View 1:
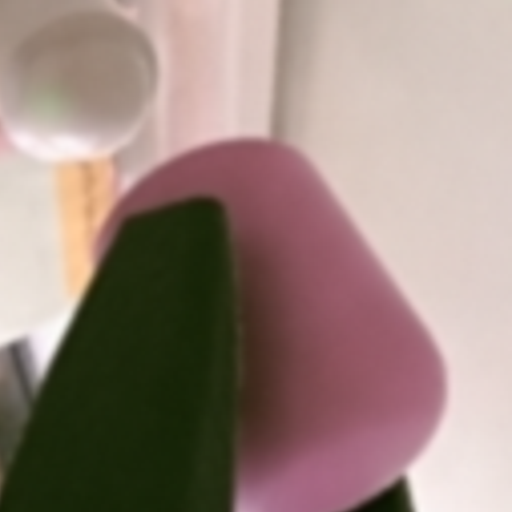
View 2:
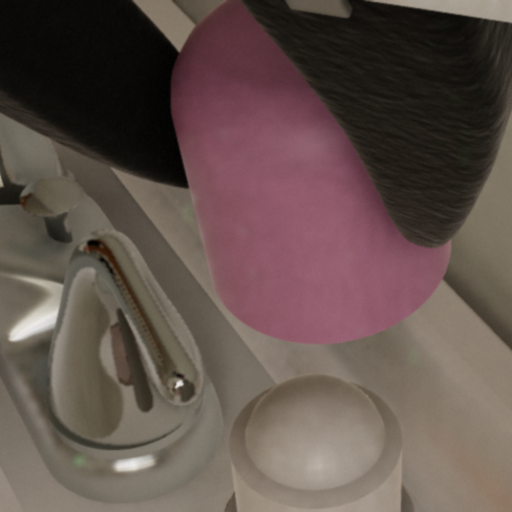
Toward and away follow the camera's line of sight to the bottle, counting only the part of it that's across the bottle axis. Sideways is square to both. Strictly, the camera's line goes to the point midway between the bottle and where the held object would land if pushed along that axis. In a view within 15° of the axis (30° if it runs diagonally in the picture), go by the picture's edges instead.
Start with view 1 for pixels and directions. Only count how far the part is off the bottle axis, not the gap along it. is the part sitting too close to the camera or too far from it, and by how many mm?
too far from the camera, 2.2 mm
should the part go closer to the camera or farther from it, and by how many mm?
closer to the camera, 2.2 mm
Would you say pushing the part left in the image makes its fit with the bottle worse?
No
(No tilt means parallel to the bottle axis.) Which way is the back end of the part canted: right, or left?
It's canted left.
